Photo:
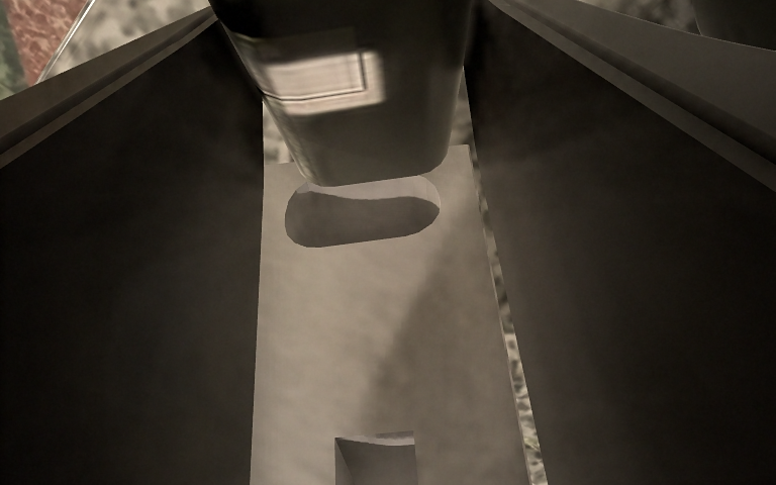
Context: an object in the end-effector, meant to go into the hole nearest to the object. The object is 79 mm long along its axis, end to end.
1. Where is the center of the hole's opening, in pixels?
(362, 206)
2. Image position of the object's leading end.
(372, 147)
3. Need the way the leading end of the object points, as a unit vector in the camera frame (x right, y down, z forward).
[0.04, 0.22, 0.97]
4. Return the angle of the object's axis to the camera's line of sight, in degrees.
21°
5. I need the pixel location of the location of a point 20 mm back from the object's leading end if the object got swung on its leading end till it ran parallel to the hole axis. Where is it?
(358, 44)
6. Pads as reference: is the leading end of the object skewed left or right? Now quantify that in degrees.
Left, 1°
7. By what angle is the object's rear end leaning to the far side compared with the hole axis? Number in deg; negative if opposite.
-23
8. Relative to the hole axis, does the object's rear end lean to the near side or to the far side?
Near side
